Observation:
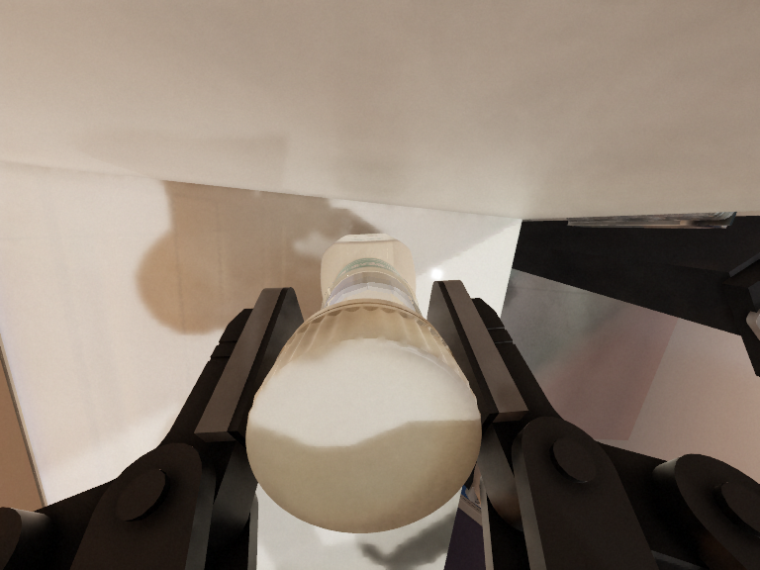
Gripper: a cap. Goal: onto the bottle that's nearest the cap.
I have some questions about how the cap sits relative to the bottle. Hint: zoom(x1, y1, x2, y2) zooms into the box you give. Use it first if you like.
zoom(230, 240, 550, 560)
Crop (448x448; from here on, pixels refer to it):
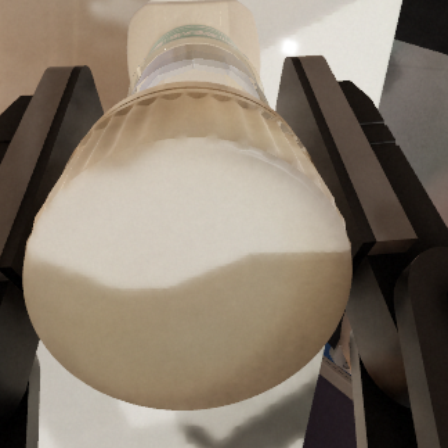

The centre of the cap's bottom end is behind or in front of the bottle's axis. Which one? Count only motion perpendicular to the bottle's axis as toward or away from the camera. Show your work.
Leading end at (192, 195), bottle at (198, 131)
Gap along the axis ≈ 28.7 mm
Pushed straight on, it lands at (191, 125)
Its miss has a component of 6.1 px toward the viewer
Scale that way ≈ 3.66 px/mm
Offset = 6.1 / 3.66 = 1.7 mm
So: In front

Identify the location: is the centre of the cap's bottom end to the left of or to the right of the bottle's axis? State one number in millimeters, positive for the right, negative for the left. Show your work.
Leading end at (192, 195), bottle at (198, 131)
Gap along the axis ≈ 28.7 mm
Pushed straight on, it lands at (191, 125)
Its miss has a component of 6.9 px to the left
Scale that way ≈ 3.95 px/mm
Offset = 6.9 / 3.95 = 1.7 mm
So: -1.7
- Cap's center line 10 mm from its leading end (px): (192, 236)
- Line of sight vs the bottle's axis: 25 degrees
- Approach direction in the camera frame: [-0.06, -0.24, 0.97]
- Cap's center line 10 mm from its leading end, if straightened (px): (193, 237)
